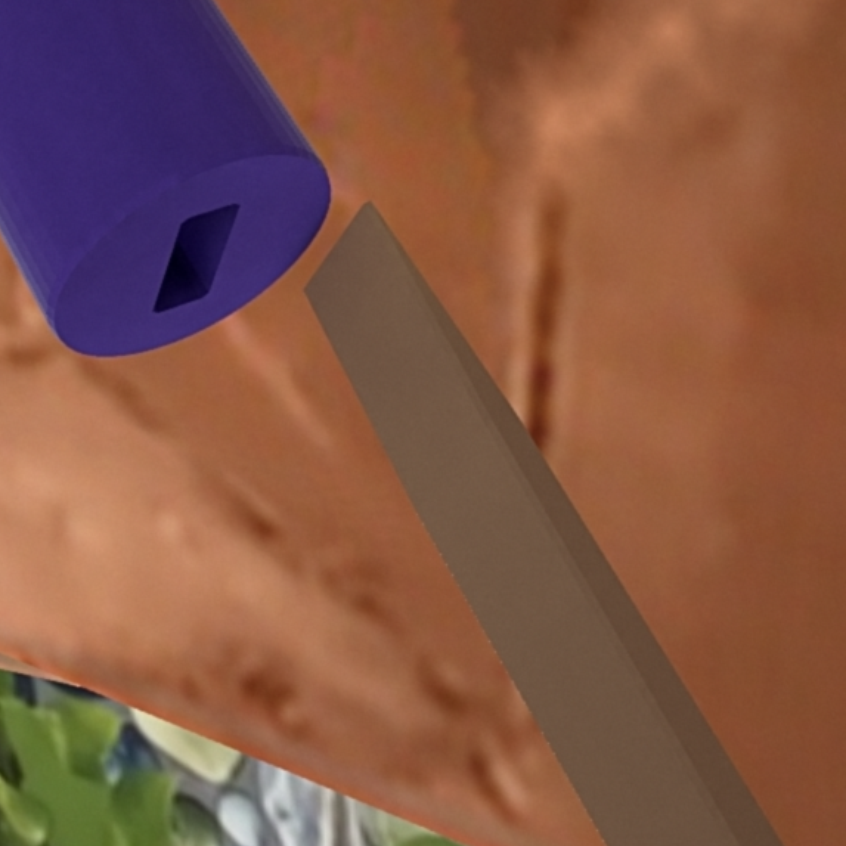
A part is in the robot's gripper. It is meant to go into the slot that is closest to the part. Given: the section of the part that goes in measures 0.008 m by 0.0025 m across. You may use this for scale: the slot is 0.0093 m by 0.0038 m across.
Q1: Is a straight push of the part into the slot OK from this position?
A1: No. Swing the part's back end 2 degrees right and 4 degrees farther from the camera, pivoting on its leading end. Roll it 17 degrees counterclockwise, as seen from its back end. Shift the part 7 mm left and 3 mm closer to the camera. Then slide it straight in.
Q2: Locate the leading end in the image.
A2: (337, 247)
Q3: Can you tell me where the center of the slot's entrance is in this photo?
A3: (195, 259)
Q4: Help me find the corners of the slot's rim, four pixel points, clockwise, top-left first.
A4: (182, 219), (241, 201), (207, 296), (151, 315)
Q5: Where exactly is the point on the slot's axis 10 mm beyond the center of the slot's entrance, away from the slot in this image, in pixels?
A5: (282, 404)
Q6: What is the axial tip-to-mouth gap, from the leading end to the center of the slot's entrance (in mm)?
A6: 3
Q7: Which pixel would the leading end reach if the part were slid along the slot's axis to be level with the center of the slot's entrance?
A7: (314, 212)
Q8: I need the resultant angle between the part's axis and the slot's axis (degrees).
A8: 5
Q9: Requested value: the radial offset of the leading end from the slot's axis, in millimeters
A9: 8
